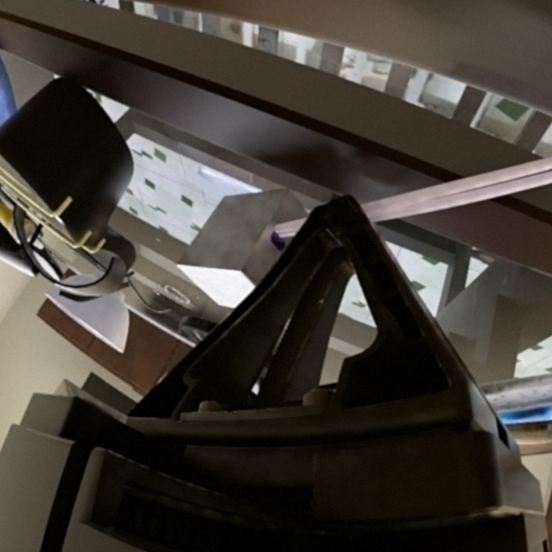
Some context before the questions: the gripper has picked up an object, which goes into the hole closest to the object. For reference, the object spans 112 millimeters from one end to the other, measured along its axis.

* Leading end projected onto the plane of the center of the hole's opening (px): (277, 231)

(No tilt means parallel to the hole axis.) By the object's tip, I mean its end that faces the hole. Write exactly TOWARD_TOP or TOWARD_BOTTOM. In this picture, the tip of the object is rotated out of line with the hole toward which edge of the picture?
TOWARD_BOTTOM
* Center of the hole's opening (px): (278, 241)
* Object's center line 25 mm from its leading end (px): (344, 218)
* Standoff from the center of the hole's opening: 0.8 mm

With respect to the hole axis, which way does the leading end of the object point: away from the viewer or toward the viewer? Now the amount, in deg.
3° toward

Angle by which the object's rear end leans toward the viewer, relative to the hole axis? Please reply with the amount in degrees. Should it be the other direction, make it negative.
-3
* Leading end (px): (279, 231)
